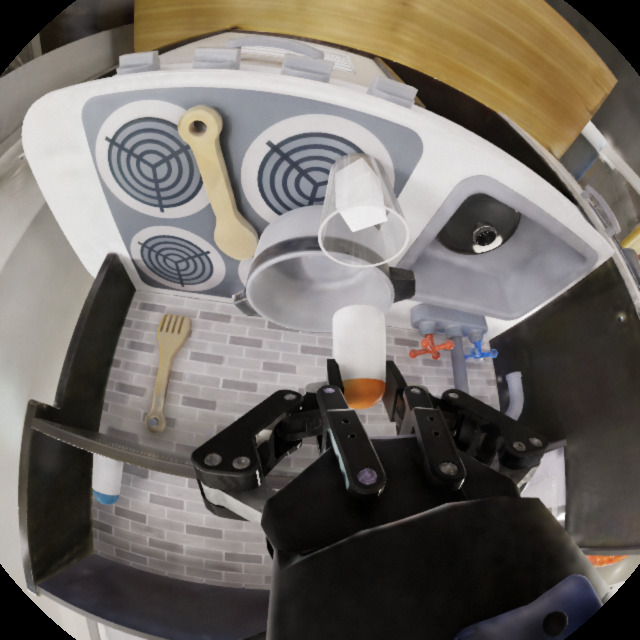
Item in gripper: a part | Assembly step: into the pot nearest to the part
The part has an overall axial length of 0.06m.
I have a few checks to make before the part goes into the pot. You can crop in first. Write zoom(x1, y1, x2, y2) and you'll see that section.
zoom(160, 80, 540, 460)
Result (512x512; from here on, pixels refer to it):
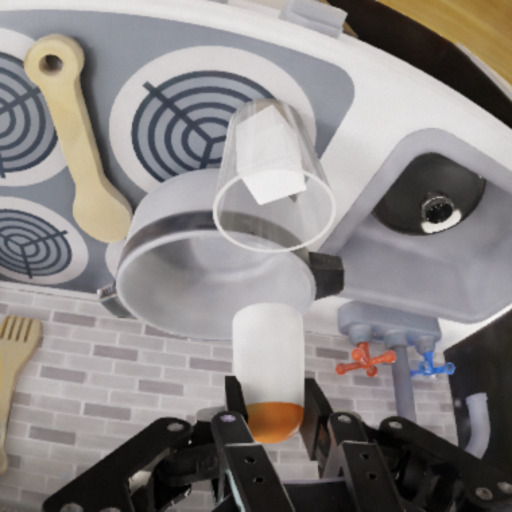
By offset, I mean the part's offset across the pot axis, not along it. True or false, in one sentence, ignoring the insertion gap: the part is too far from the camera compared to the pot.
False, it is not too far from the camera.
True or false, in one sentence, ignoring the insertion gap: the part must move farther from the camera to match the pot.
True, it must move farther from the camera.
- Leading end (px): [267, 319]
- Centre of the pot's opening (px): [215, 299]
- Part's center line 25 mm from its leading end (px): [269, 367]
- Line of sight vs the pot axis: 59.0 degrees
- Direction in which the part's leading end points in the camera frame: [0.03, -0.88, 0.47]
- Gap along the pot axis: 33.8 mm
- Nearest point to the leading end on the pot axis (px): [213, 349]
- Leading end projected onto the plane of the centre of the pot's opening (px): [265, 263]
